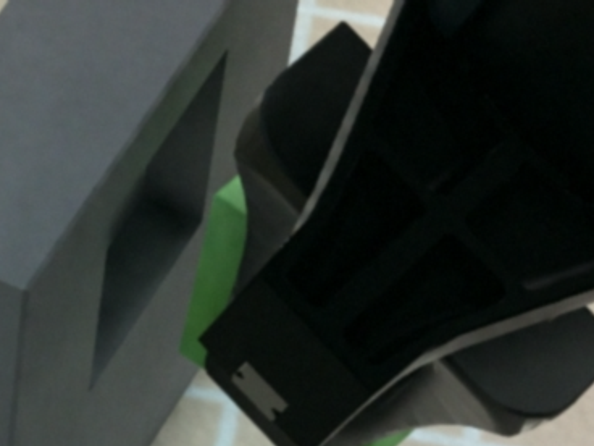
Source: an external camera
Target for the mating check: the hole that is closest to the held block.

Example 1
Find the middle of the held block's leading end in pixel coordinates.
(264, 213)

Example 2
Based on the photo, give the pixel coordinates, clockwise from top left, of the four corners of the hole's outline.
(228, 46), (202, 222), (88, 393), (109, 218)

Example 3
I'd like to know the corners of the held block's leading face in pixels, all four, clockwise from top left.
(210, 195), (353, 72), (314, 230), (176, 352)

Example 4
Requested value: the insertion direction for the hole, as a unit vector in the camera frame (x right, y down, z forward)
[-0.89, -0.39, 0.23]

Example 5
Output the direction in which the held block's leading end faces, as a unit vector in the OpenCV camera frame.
[-0.78, -0.54, 0.34]

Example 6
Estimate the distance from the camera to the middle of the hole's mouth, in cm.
58.4 cm

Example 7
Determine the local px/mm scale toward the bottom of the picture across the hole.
6.8

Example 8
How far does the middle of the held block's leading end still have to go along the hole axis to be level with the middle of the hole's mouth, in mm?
15.6 mm

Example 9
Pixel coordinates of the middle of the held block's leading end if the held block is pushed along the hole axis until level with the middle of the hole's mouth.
(168, 173)

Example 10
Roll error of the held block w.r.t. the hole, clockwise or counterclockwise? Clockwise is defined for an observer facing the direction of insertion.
Clockwise

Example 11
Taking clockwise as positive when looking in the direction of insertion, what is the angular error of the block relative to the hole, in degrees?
2°

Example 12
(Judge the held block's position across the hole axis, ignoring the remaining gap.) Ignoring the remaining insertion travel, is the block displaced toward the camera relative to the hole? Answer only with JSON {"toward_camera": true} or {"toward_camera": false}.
{"toward_camera": true}

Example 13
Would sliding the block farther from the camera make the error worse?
No

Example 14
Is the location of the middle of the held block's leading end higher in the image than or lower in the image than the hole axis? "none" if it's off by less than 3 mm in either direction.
Higher

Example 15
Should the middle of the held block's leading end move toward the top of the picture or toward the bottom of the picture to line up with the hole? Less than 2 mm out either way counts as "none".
Down

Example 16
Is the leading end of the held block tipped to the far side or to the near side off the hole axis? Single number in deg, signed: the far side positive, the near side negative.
7
